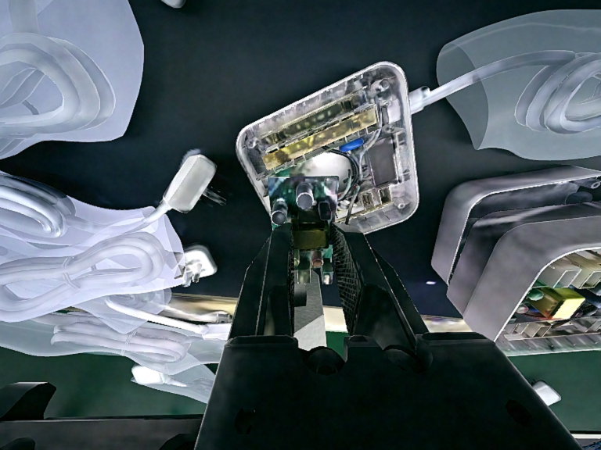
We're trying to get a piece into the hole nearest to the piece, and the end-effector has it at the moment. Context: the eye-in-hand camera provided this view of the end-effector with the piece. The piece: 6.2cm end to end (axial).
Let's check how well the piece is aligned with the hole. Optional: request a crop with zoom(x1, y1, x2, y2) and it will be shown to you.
zoom(200, 150, 410, 360)
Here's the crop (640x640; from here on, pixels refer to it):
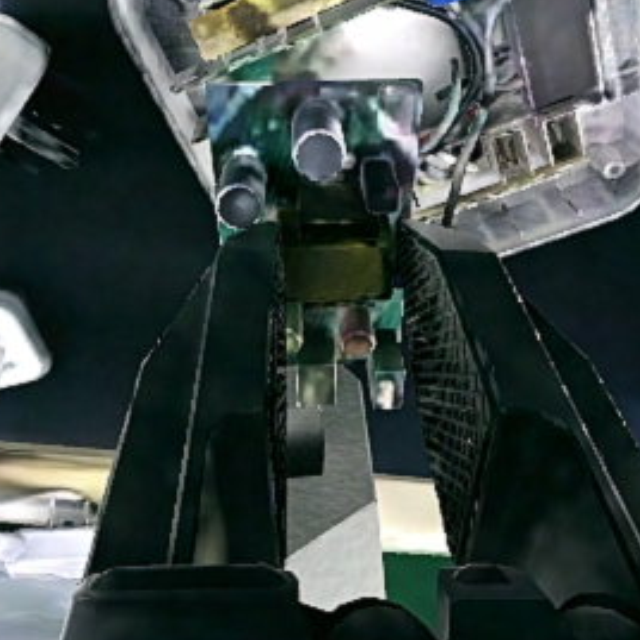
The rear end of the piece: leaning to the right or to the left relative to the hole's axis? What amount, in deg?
right, 5.8°
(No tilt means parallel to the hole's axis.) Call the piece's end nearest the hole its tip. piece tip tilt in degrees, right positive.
-5.8
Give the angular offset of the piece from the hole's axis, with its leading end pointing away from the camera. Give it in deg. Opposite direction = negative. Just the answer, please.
1.9
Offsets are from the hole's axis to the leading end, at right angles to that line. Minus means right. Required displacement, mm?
18.4 mm
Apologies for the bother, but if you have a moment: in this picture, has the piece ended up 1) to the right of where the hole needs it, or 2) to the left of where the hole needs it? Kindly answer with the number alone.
1
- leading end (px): (316, 385)
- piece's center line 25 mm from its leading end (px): (316, 288)
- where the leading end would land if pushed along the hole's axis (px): (323, 438)
